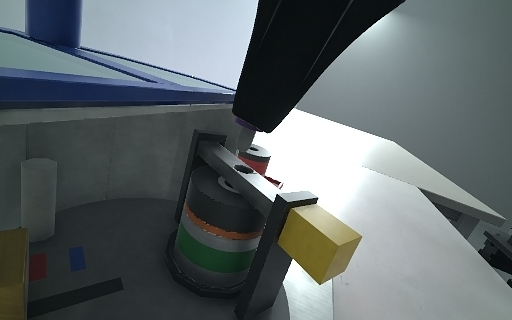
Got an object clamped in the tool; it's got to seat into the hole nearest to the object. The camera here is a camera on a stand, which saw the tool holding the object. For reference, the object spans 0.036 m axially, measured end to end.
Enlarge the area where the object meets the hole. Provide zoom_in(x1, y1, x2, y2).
zoom_in(180, 100, 280, 200)
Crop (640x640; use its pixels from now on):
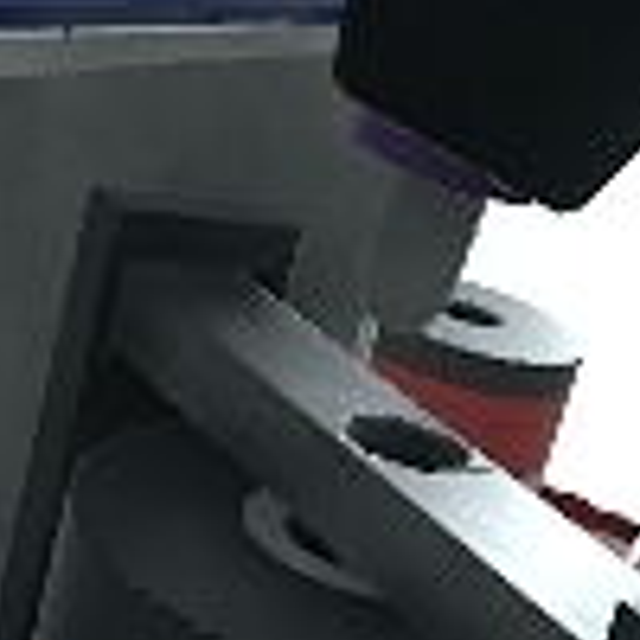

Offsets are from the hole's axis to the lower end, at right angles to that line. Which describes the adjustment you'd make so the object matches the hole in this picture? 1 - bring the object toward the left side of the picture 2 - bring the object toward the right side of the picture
2
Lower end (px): (391, 320)
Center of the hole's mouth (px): (406, 442)
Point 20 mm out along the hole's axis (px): (472, 228)
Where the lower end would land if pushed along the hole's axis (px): (360, 428)
